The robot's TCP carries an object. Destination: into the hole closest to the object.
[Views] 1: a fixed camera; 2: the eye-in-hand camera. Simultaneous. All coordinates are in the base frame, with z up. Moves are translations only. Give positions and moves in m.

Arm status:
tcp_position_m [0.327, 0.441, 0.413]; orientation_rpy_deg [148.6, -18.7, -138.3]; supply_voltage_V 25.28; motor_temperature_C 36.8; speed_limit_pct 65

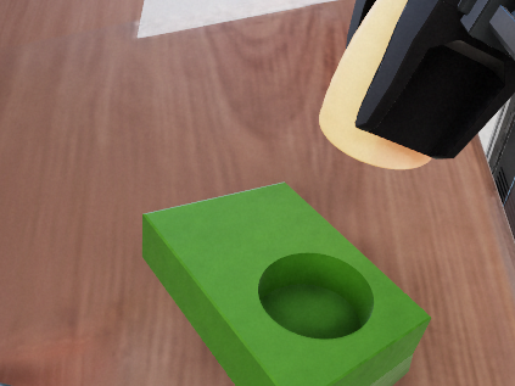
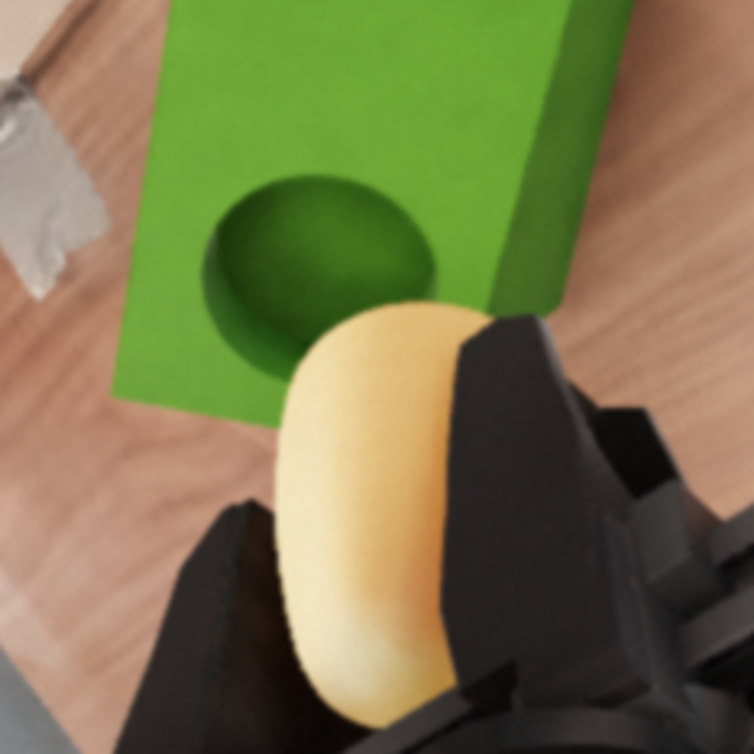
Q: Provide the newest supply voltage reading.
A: 25.28 V

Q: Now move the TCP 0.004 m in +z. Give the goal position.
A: [0.327, 0.441, 0.417]
